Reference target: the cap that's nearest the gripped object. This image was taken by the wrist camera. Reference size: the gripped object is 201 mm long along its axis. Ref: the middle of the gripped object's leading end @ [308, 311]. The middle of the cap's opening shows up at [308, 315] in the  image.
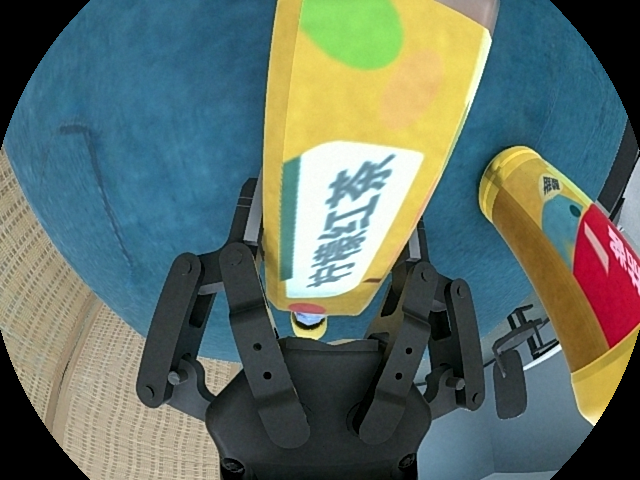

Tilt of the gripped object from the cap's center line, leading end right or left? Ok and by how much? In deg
8° left
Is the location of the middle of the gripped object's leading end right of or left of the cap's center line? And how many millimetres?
0 mm
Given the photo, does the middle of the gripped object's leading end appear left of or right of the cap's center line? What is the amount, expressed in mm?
0 mm
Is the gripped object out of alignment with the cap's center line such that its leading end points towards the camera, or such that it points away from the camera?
Away
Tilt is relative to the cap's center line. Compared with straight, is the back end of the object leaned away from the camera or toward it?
Toward the camera
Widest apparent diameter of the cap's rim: 32 px
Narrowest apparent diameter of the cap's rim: 27 px
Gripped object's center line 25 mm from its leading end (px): [312, 295]
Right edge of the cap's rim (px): [324, 313]
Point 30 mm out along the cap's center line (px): [307, 294]
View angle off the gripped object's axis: 28°
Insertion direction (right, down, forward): [0.00, 0.73, 0.68]
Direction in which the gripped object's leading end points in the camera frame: [-0.15, 0.70, 0.70]
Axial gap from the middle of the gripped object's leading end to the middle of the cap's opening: 5 mm
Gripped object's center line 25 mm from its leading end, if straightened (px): [307, 293]
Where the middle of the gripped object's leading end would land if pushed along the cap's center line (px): [309, 314]
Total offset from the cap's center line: 1 mm
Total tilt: 9°
